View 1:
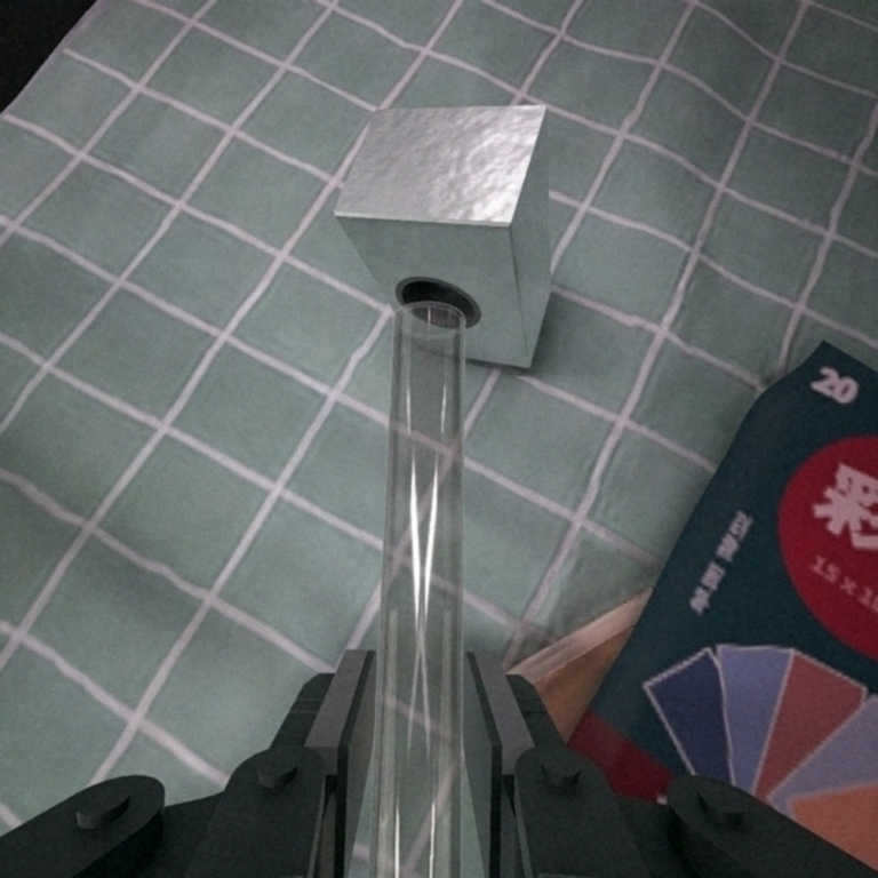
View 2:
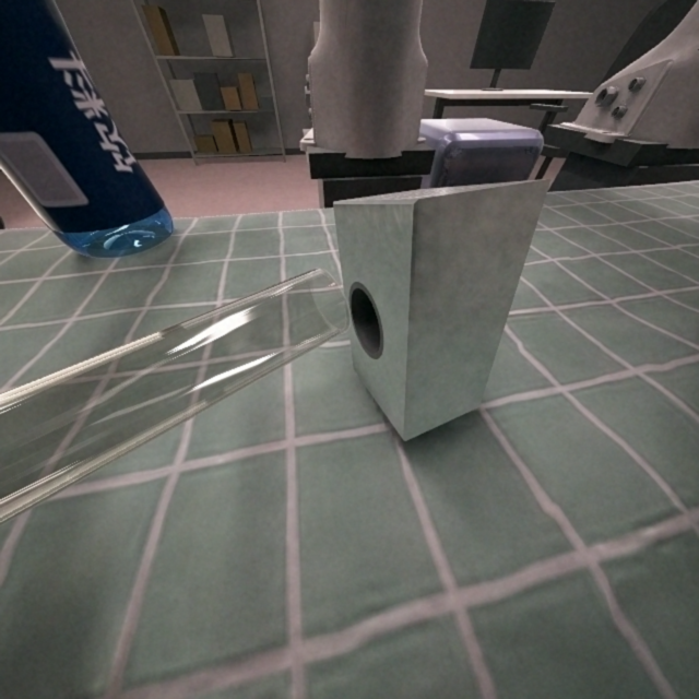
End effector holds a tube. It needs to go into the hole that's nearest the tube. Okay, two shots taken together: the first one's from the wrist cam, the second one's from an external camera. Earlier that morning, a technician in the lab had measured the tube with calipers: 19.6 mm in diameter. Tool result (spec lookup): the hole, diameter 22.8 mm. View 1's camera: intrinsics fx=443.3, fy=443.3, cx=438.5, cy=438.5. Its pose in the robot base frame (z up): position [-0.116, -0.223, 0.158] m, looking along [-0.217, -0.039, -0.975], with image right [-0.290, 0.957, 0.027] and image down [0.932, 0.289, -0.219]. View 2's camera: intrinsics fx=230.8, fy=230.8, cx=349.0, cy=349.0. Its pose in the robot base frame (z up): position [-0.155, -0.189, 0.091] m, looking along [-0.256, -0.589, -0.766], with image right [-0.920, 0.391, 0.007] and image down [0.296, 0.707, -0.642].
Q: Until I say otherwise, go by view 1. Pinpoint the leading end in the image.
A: (429, 319)
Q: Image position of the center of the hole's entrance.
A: (437, 305)
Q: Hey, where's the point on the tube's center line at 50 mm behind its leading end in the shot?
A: (424, 509)
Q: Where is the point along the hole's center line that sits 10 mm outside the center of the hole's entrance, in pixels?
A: (428, 334)
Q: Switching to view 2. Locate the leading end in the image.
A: (330, 301)
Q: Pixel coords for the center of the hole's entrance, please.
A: (364, 321)
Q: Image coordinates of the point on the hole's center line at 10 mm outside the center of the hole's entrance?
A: (336, 329)
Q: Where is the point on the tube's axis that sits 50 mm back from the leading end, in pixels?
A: (120, 402)
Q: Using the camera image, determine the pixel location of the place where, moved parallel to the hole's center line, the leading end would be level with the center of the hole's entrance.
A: (367, 291)
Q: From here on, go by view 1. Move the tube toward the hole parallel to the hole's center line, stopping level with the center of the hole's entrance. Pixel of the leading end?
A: (442, 281)
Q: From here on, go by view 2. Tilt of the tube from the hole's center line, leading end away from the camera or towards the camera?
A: away
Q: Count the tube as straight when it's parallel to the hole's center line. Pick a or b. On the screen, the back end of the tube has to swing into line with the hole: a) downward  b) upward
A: b
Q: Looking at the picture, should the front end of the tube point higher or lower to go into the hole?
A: lower
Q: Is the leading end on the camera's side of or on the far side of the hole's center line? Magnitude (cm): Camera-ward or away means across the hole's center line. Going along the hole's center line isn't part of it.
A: camera's side, 0.94 cm
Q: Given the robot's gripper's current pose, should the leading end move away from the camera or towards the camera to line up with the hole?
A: away
